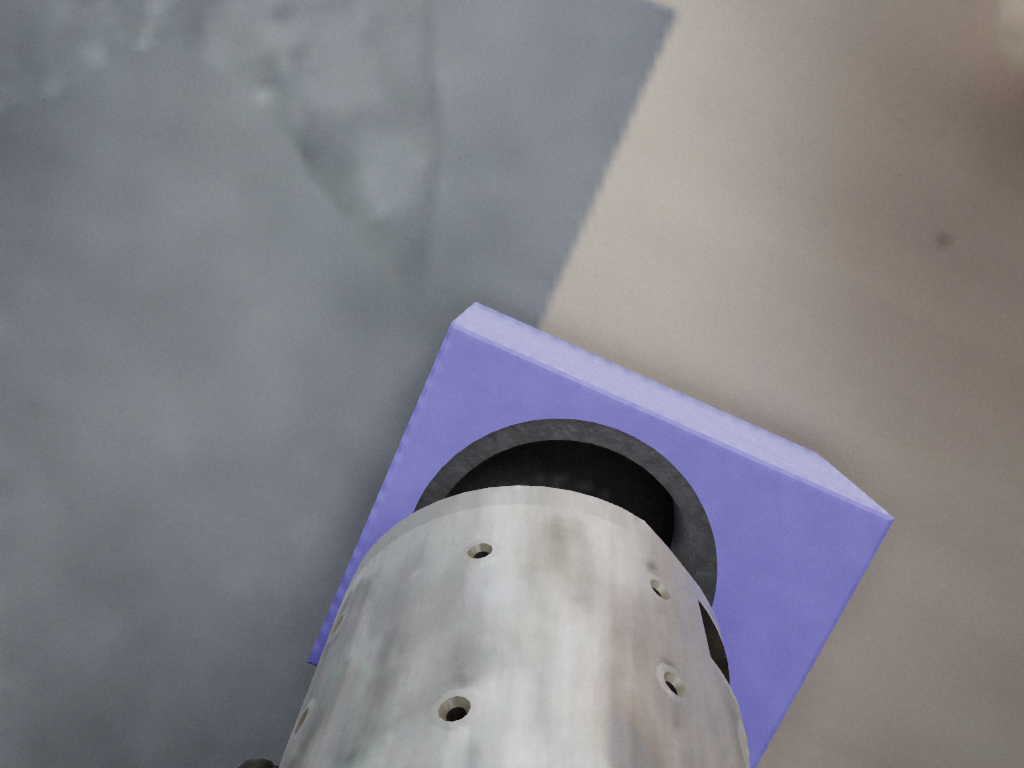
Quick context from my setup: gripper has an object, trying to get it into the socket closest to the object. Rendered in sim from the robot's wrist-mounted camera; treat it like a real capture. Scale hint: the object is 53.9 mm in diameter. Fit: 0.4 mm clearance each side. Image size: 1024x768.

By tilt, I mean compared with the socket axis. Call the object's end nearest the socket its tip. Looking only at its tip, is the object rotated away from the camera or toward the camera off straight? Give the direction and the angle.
Toward the camera, 14°

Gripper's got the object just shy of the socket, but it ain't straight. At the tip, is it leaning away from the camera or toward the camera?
Toward

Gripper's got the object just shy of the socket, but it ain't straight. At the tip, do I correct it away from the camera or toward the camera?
Away

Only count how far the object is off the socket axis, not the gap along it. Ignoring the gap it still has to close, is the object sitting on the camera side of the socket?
Yes

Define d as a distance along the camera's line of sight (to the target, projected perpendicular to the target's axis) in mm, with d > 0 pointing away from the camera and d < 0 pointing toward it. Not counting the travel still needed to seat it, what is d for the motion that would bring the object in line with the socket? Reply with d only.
9

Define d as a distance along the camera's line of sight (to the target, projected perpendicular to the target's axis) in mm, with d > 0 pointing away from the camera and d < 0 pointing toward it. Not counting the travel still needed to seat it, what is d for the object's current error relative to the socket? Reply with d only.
-9

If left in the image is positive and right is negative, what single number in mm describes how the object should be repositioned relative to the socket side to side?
-5 mm

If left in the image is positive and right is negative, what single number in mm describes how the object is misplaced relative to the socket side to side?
+5 mm
